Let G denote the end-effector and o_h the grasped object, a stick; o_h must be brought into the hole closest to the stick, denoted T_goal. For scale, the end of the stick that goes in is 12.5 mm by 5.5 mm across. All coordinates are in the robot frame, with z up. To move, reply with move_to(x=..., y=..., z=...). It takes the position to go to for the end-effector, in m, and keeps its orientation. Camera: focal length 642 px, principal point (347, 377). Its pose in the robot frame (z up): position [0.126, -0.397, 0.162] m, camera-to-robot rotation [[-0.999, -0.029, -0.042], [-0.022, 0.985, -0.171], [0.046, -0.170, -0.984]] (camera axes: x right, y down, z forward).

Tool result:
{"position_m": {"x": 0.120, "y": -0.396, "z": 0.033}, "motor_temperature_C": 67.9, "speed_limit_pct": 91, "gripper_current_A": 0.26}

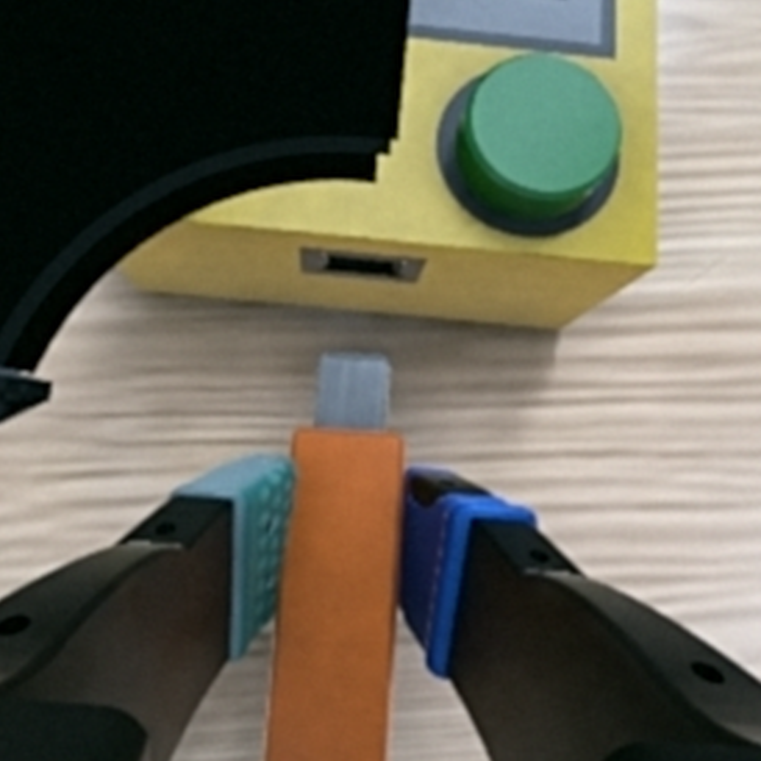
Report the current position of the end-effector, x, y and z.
{"x": 0.120, "y": -0.396, "z": 0.033}

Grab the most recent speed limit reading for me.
91%

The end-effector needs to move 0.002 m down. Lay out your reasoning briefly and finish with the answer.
Now at {"x": 0.120, "y": -0.396, "z": 0.033}
Move by {"x": 0.000, "y": 0.000, "z": -0.002}
x: 0.120 + 0.000 = 0.120
y: -0.396 + 0.000 = -0.396
z: 0.033 - 0.002 = 0.031
Final answer: move_to(x=0.120, y=-0.396, z=0.031)
